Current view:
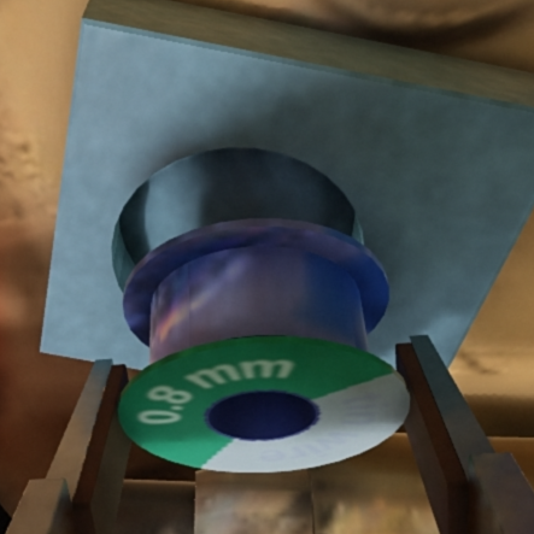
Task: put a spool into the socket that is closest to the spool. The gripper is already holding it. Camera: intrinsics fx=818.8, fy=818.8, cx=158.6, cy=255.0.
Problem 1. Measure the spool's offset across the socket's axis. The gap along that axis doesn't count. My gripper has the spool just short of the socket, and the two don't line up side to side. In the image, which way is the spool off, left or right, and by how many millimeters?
Right, 4 mm
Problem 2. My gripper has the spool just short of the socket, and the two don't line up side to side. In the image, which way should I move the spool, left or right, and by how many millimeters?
Left, 4 mm
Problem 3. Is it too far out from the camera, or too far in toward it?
Too far in toward the camera, 1 mm.
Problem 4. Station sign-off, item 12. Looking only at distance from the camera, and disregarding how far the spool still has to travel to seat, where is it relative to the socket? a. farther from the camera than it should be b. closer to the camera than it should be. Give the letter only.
b
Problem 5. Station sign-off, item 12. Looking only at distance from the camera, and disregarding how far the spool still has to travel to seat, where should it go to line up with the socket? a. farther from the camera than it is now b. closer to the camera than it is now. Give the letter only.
a
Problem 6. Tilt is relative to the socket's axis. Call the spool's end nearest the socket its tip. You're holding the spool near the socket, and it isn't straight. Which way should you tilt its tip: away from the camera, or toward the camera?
away
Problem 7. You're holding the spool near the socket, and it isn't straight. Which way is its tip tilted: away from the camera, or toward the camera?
toward
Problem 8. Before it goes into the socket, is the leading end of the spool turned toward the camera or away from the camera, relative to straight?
toward
